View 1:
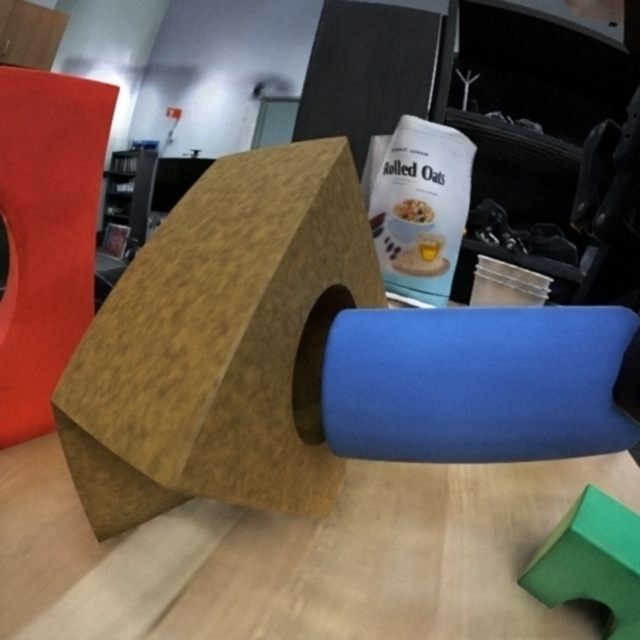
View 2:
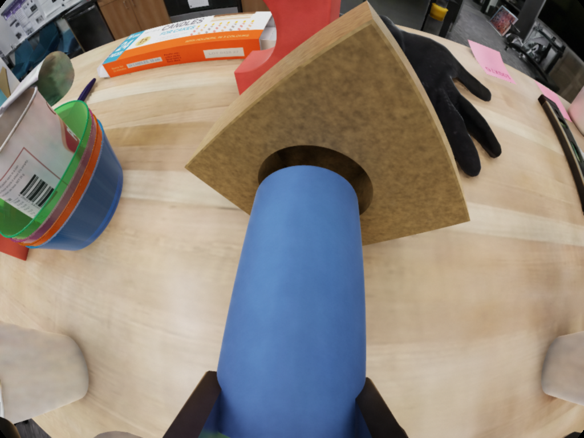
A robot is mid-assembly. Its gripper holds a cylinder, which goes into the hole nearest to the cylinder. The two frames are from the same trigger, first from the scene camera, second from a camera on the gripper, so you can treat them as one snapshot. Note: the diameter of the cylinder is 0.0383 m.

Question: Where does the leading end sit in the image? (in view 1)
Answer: (342, 383)
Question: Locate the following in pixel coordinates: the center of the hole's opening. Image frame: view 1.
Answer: (332, 366)
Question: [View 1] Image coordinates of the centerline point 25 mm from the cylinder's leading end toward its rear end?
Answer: (440, 385)
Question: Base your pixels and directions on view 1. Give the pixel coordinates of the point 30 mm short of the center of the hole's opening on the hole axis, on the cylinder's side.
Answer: (446, 384)
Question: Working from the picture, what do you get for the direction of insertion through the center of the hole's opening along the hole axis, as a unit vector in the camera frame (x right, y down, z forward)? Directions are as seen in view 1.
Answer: [-0.91, -0.11, 0.41]
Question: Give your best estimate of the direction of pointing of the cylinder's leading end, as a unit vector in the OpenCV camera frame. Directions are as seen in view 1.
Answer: [-0.95, 0.01, 0.31]
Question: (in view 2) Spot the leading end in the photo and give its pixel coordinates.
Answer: (306, 203)
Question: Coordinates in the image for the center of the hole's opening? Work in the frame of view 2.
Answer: (314, 191)
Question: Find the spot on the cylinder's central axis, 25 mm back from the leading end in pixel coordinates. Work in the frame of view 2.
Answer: (301, 262)
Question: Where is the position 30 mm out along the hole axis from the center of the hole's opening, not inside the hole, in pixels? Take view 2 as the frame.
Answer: (297, 264)
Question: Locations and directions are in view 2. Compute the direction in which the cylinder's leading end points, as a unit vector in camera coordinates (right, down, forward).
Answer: [0.09, -0.78, 0.62]
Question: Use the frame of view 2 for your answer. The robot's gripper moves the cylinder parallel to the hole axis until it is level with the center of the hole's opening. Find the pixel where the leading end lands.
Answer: (308, 195)
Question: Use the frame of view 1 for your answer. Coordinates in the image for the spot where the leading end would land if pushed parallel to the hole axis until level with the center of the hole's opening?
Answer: (329, 381)
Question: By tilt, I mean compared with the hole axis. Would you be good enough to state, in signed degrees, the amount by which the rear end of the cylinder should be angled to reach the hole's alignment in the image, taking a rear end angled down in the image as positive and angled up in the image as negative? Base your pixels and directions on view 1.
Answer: +8°
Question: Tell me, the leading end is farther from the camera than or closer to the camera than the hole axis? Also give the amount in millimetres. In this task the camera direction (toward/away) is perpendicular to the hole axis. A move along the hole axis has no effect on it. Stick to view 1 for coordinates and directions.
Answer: 0.4 mm closer
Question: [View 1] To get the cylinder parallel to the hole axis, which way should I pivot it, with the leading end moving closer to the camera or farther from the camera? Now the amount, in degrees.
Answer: 5° farther
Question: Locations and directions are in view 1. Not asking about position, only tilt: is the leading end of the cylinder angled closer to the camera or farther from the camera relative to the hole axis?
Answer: Closer
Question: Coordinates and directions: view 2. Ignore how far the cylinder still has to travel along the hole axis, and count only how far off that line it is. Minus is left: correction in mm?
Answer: 1.8 mm
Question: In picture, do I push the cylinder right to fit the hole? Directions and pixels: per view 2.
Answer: Yes
